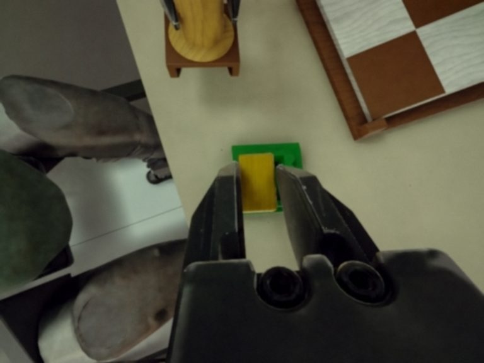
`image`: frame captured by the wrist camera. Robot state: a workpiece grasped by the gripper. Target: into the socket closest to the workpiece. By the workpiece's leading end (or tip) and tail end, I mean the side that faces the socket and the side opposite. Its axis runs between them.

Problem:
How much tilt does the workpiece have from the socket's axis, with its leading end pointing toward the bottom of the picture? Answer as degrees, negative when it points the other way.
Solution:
1
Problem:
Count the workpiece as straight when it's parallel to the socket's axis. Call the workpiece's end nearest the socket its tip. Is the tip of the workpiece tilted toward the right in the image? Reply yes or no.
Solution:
yes
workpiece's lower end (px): (255, 186)
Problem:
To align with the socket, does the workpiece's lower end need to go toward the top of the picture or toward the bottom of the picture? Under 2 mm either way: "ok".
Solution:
up
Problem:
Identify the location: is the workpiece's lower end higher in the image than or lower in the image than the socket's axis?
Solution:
lower
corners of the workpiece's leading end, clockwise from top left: (238, 162), (269, 160), (273, 211), (241, 213)
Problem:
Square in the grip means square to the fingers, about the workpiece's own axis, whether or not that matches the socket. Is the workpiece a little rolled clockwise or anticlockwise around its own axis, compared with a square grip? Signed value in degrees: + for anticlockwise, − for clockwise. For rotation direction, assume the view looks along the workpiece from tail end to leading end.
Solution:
0
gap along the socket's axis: 21.0 mm
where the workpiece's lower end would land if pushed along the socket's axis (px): (251, 191)
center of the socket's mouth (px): (271, 178)
